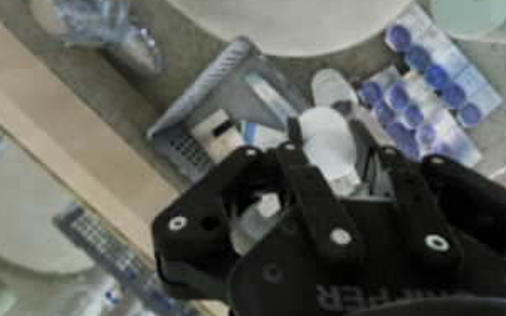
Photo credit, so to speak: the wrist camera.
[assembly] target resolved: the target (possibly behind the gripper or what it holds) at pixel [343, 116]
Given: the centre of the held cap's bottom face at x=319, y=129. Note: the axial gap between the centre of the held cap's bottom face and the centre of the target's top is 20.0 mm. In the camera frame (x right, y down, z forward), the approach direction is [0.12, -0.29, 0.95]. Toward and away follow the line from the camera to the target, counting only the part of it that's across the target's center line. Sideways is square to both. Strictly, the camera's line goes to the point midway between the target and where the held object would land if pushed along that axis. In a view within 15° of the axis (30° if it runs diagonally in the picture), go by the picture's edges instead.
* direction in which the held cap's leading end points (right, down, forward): [0.07, -0.36, 0.93]
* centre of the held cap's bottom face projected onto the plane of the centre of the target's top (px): x=317, y=119
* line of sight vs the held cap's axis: 26.3 degrees
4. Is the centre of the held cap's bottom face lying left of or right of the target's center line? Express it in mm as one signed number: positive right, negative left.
-18.1
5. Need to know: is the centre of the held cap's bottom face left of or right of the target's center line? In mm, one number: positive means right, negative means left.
-18.1
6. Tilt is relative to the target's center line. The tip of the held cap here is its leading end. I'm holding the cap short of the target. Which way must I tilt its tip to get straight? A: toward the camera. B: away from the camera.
B
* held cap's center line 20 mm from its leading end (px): x=324, y=143
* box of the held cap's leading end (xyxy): [294, 106, 345, 151]
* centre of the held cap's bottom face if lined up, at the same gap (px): x=348, y=126
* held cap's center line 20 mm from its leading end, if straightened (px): x=322, y=141
